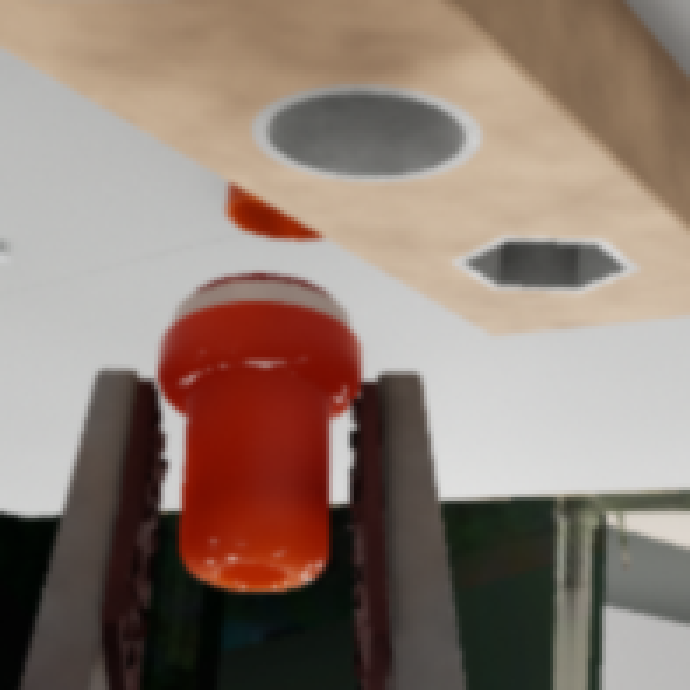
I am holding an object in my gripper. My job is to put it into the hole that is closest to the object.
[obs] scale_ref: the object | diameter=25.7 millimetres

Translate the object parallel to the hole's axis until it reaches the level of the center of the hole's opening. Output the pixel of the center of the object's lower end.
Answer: [278, 123]
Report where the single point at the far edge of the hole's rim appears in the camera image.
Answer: [358, 175]
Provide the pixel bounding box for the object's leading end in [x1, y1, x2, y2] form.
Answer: [176, 269, 346, 353]
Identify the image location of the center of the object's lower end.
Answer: [261, 313]
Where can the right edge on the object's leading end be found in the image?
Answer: [346, 315]
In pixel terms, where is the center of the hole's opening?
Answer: [365, 137]
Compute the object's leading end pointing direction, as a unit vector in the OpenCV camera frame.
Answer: [0.06, -0.90, 0.42]
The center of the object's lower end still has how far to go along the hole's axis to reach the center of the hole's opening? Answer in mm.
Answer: 26.6 mm
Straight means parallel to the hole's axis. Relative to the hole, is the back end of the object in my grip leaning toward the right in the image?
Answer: Yes
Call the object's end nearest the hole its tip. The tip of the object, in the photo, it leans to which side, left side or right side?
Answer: left
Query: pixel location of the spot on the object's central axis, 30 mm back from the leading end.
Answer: [254, 532]
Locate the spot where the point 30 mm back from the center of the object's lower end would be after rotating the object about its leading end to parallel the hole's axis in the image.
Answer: [239, 544]
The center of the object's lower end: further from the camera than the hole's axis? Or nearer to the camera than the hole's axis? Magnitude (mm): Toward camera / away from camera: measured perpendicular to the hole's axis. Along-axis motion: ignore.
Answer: Nearer, 2.8 mm
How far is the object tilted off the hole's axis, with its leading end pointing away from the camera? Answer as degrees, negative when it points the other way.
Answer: 13
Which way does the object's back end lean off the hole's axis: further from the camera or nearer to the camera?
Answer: Nearer
